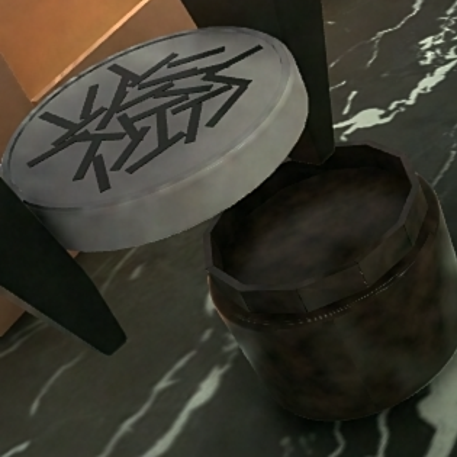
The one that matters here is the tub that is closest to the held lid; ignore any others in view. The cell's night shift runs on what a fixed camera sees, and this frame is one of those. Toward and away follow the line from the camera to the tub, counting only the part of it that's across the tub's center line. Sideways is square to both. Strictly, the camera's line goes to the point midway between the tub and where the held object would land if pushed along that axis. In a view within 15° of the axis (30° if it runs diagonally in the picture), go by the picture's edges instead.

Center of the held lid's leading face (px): [168, 147]
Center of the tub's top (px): [309, 209]
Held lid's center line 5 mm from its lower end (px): [155, 123]
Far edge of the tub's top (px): [280, 159]
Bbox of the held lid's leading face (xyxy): [22, 62, 309, 254]
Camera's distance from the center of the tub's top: 18.1 cm
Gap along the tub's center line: 26.5 mm
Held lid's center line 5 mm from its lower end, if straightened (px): [154, 122]
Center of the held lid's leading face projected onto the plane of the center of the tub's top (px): [231, 265]
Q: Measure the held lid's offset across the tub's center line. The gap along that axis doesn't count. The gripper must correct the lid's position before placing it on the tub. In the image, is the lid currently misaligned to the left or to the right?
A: To the left
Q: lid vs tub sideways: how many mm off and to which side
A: 16.7 mm, left
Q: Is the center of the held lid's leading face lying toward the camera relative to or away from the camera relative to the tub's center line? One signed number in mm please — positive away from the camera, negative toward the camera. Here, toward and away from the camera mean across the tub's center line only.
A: -4.9
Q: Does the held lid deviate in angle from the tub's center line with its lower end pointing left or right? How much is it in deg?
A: Left, 1°
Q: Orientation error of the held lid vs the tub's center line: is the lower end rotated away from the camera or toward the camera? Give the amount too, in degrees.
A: Away, 3°
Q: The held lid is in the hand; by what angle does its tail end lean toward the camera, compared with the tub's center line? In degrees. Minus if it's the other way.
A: 3
